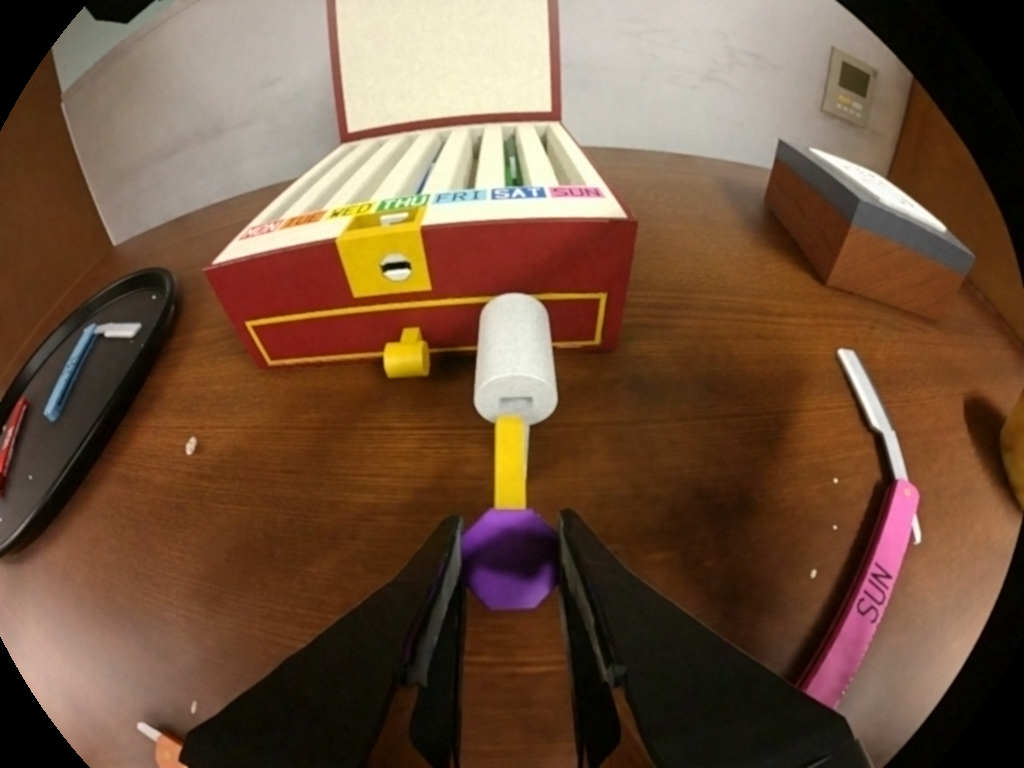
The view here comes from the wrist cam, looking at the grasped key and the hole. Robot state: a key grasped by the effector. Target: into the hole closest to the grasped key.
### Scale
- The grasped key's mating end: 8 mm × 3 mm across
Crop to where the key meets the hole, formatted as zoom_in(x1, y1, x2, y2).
zoom_in(410, 340, 600, 530)
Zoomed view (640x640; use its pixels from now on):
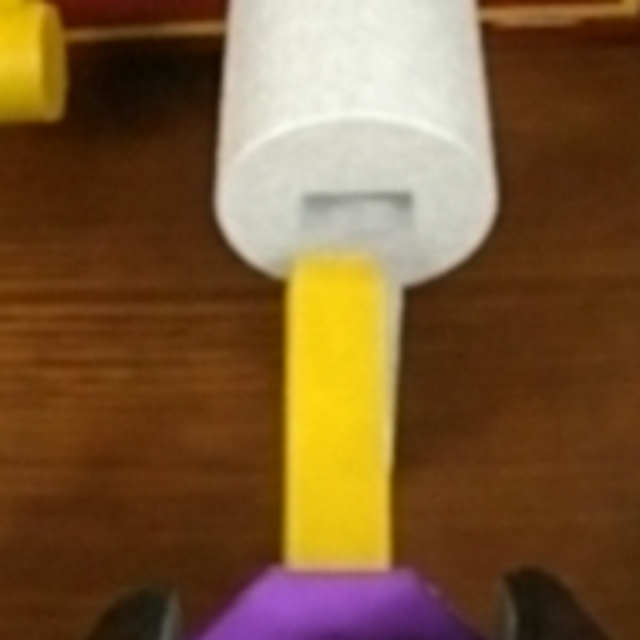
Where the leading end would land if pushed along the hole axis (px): (334, 211)
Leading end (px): (334, 256)
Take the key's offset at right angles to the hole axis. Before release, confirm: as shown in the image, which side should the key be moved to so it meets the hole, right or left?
Right
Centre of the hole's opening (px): (356, 211)
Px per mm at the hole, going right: 11.4
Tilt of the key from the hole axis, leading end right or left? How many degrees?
0 degrees
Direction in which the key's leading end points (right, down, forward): [-0.01, -0.88, 0.47]
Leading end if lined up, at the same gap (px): (357, 256)
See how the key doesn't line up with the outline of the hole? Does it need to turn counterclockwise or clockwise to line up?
counterclockwise
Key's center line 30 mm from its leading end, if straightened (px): (336, 582)
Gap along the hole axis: 5 mm
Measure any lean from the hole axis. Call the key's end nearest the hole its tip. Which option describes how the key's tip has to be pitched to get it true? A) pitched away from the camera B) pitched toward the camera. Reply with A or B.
A
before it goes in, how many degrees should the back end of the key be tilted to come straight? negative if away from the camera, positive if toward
+13°
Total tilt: 13 degrees
